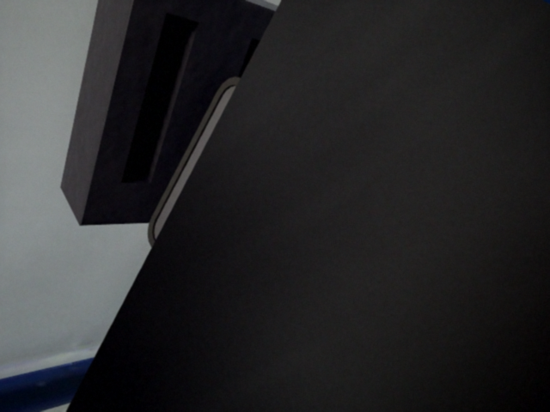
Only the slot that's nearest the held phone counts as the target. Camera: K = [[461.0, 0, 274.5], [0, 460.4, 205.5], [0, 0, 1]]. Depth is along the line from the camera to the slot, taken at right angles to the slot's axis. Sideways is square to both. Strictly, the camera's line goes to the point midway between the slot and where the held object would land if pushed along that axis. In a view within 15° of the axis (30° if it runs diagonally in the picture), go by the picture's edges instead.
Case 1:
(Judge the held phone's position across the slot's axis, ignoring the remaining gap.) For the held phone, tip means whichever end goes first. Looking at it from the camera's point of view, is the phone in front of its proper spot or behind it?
behind
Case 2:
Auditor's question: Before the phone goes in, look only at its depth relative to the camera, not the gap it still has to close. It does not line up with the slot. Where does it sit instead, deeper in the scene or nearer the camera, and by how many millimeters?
Deeper in the scene, 6.0 mm
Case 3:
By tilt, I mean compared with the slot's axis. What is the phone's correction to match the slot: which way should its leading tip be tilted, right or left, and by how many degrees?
Right, 4 degrees
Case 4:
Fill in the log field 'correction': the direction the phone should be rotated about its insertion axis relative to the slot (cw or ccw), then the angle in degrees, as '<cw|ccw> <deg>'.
ccw 14
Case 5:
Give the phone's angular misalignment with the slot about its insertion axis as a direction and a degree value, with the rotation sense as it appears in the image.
clockwise 14 deg
